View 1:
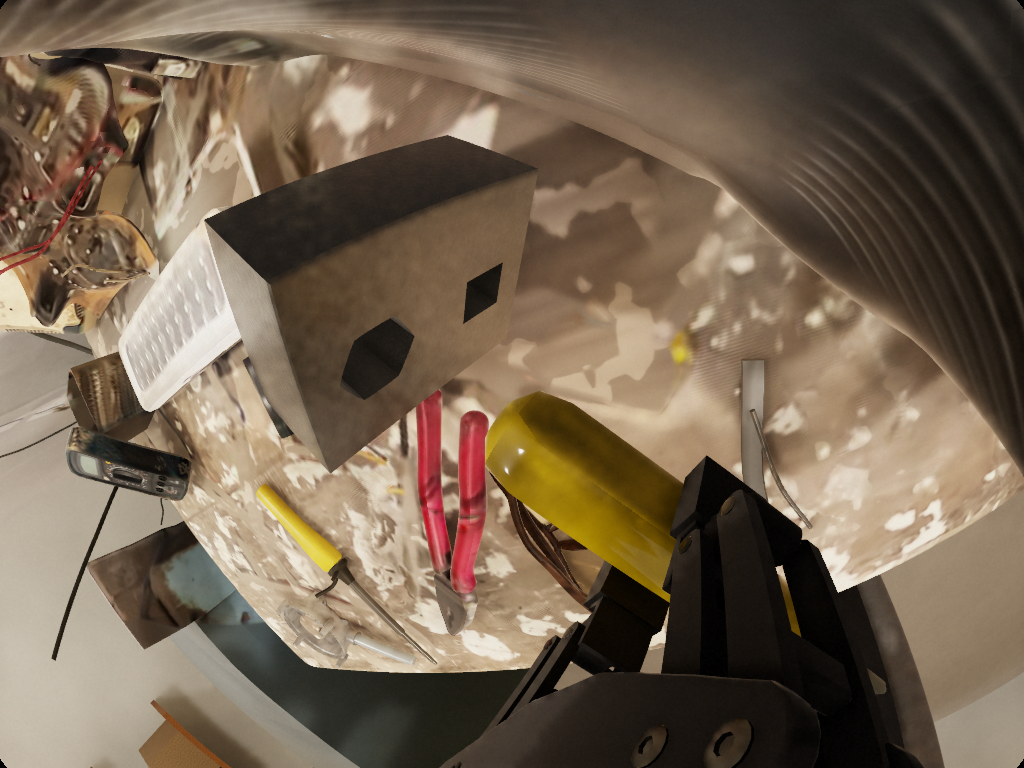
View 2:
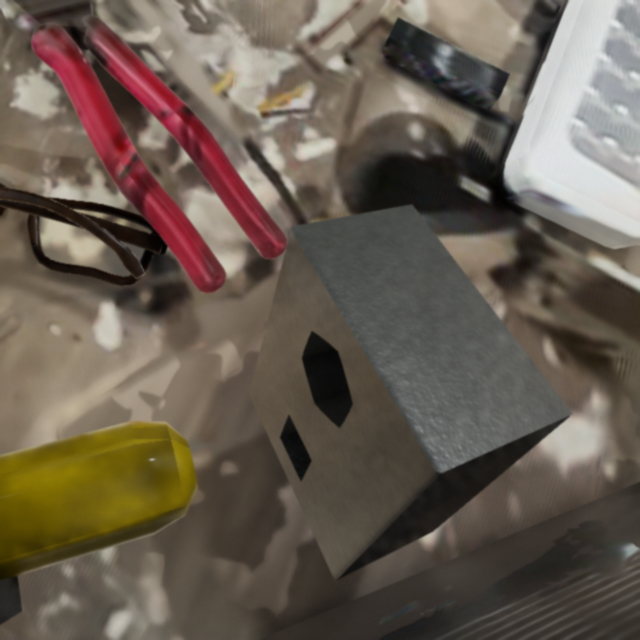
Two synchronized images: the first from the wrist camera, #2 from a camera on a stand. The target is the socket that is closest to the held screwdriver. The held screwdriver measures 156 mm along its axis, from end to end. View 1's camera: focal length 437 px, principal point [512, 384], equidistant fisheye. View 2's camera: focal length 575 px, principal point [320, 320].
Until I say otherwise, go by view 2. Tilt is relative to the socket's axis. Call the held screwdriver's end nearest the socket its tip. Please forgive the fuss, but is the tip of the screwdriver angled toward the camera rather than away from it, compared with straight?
Yes
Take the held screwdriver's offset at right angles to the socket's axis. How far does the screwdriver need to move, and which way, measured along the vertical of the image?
10 mm toward the top
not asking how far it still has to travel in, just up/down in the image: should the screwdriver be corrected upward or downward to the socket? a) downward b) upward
b
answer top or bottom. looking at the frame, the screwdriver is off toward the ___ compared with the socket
bottom
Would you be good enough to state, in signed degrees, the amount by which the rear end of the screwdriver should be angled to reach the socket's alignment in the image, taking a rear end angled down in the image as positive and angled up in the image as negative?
+5°
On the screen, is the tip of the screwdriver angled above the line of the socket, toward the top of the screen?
No
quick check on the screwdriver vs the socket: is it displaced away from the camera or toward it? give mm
toward the camera, 1 mm
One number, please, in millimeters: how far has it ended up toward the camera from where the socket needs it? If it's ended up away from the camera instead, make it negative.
+1 mm
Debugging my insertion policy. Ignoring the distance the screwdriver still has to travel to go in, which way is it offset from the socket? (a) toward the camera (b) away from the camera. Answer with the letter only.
a
